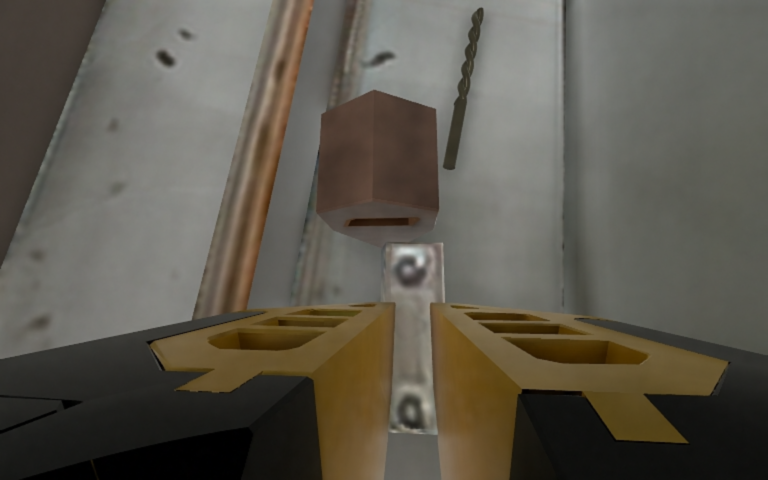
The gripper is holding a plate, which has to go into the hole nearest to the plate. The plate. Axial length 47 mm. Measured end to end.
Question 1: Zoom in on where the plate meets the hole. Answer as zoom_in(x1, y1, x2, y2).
zoom_in(230, 110, 600, 480)
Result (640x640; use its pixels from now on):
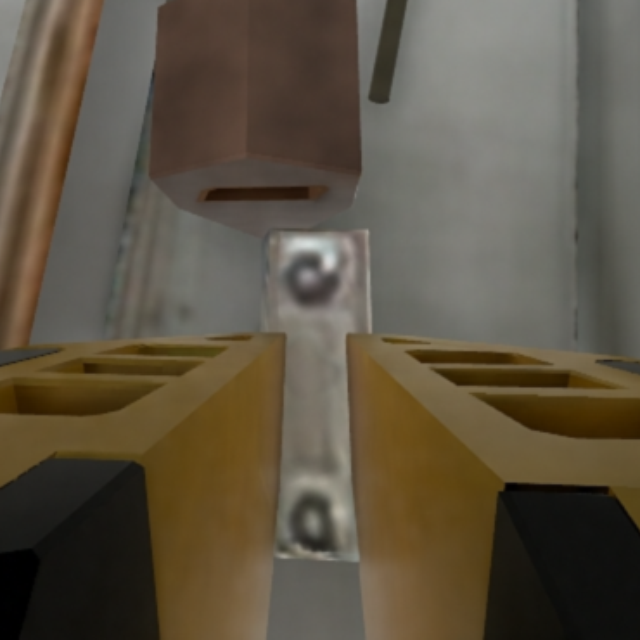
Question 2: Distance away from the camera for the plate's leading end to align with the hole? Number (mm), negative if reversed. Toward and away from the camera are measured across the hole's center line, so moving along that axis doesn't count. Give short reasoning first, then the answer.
Leading end at (313, 229), hole at (259, 194)
Gap along the axis ≈ 5.0 mm
Pushed straight in, it lands at (313, 198)
Its miss has a component of 4.7 px further from the camera
Scale that way ≈ 1.71 px/mm
Offset = 4.7 / 1.71 = 2.7 mm
Answer: -2.7
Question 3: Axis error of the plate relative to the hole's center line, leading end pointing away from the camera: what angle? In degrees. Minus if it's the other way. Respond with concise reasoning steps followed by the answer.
If it were straight, the plate would be seen about 78° from end-on
It's seen about 77° from end-on
Its back end leans 78 - 77 = 1° nearer to the camera, so its leading end points further from the camera
Answer: 1
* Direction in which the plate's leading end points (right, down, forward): [0.01, -0.97, 0.24]
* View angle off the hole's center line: 74°
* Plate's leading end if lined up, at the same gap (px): (259, 226)
